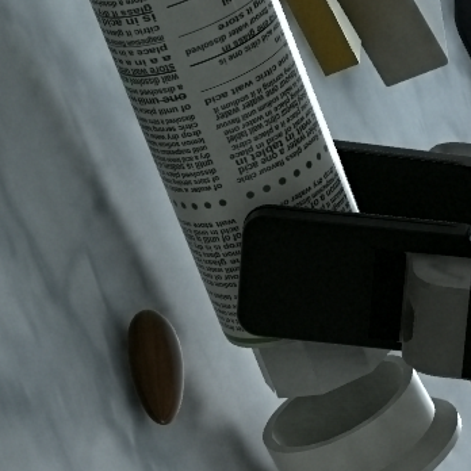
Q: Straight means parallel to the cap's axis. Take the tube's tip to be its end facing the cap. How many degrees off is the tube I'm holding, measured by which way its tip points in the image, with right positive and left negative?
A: -6°

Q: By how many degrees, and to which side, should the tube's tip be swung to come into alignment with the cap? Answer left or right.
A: 6 degrees, right

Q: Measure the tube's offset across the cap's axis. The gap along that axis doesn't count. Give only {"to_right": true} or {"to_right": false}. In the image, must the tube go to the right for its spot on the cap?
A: {"to_right": false}

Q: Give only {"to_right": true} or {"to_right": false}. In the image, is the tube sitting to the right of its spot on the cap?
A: {"to_right": true}
